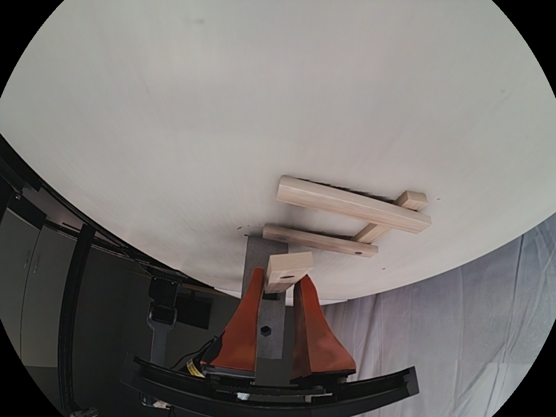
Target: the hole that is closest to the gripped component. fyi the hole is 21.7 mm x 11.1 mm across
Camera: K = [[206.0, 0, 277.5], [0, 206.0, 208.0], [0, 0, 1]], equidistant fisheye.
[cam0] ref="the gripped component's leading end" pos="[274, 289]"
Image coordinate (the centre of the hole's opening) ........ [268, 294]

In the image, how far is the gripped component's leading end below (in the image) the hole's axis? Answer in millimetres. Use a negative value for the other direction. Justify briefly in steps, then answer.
Leading end at [274, 289], hole at [268, 294]
Gap along the axis ≈ 3.6 mm
Pushed straight in, it lands at [274, 289]
Its miss has a component of 4.8 px toward the top of the picture
Scale that way ≈ 1.04 px/mm
Offset = 4.8 / 1.04 = 4.6 mm
Answer: -4.6
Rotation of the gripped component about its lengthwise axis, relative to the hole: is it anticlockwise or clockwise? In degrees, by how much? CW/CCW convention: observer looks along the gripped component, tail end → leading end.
anticlockwise, 10 degrees
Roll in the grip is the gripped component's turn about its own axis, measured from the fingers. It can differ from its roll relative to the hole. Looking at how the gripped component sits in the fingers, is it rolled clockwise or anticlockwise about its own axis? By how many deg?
anticlockwise, 10 degrees
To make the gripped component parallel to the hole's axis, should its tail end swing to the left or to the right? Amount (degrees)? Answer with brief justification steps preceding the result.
Leading end at [274, 289]
50 mm back along its center line: [279, 281]
If it were straight, that would be at [280, 282]
The difference has a component of 1.1 px to the left
At about 1.44 px/mm, that's 1.1 / 1.44 = 0.8 mm
Its tail end leans asin(0.8 / 50) = 1° that way, so its leading end points to the right
Answer: right, 1 degree
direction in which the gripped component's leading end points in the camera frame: [-0.08, 0.47, 0.88]
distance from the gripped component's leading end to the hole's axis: 6.7 mm
